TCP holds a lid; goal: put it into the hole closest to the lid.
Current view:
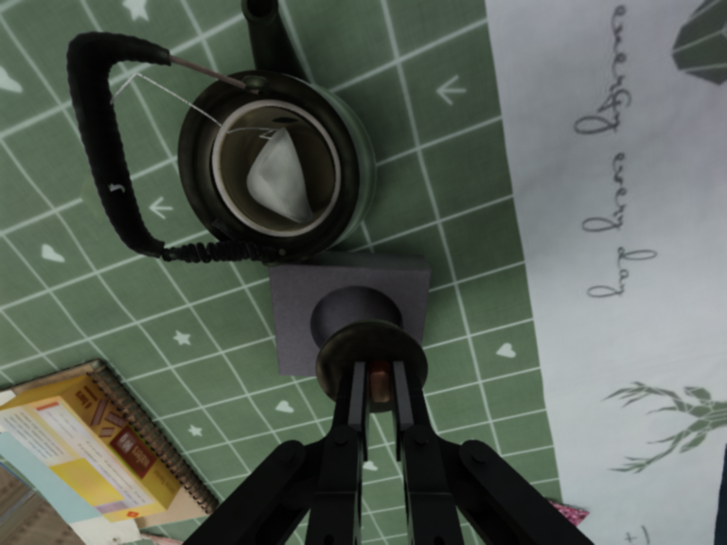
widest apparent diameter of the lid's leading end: 86 px
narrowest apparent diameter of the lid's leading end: 69 px
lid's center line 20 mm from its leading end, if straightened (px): [371, 380]
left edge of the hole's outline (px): [310, 325]
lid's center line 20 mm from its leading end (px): [371, 381]

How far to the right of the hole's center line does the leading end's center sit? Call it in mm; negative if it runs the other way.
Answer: 9.8

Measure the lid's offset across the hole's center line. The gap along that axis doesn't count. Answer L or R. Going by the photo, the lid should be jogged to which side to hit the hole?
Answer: L
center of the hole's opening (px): [356, 328]
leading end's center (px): [371, 355]

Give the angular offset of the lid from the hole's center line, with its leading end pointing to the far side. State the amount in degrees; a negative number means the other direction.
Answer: -1
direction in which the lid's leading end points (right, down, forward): [0.02, -0.38, 0.92]
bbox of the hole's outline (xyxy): [310, 285, 403, 365]

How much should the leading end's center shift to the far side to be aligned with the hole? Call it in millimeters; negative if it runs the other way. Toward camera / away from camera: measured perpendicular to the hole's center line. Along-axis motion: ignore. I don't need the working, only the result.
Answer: -2.7
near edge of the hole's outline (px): [358, 285]
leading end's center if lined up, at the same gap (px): [354, 350]
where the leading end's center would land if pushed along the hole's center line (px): [371, 332]
